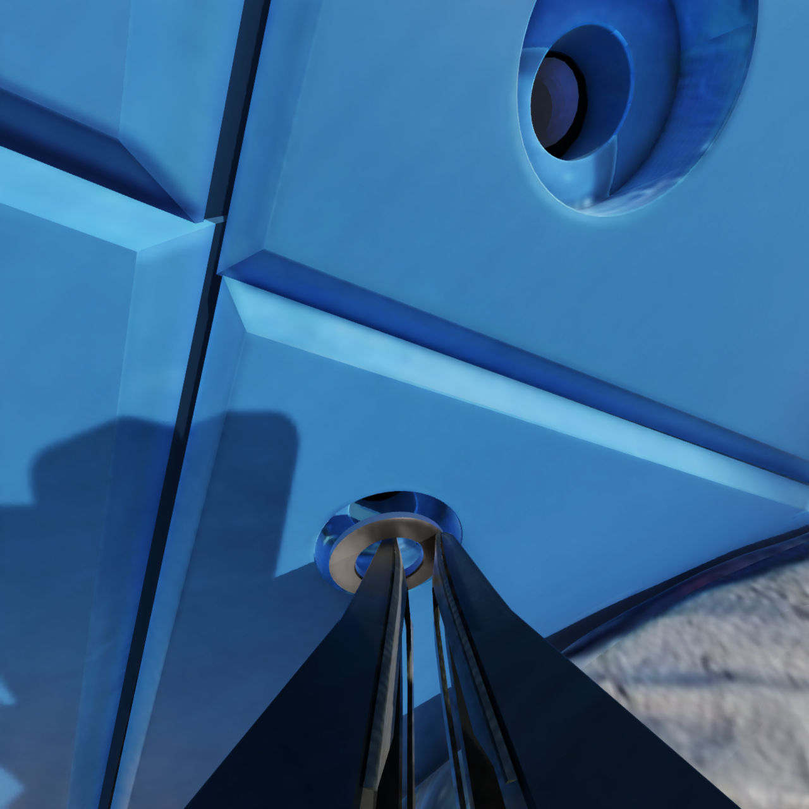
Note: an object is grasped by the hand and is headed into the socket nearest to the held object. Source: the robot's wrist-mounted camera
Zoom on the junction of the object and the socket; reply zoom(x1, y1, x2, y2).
zoom(250, 320, 560, 630)
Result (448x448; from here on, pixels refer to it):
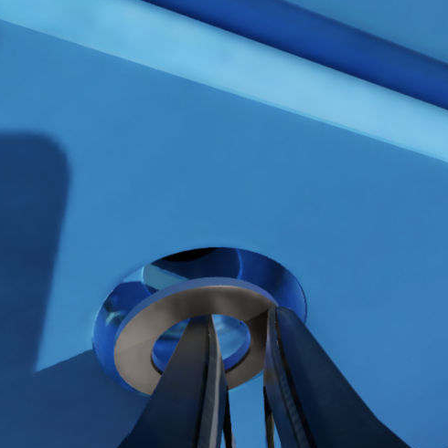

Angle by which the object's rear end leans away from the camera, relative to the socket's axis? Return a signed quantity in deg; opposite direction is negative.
3

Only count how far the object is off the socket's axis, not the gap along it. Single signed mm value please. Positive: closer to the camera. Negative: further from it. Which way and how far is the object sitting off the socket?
3.7

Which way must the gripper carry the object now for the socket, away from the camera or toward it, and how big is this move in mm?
Away from the camera, 3.7 mm.

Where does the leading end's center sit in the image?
(200, 336)

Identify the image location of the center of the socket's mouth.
(203, 330)

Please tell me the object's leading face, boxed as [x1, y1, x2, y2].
[113, 276, 281, 388]

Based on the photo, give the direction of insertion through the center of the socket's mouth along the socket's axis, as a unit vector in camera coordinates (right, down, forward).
[-0.17, -0.47, 0.86]

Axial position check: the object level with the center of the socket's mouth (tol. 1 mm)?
no

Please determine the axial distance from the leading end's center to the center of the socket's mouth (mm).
4.2 mm

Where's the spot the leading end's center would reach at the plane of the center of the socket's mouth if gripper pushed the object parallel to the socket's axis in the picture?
(196, 317)
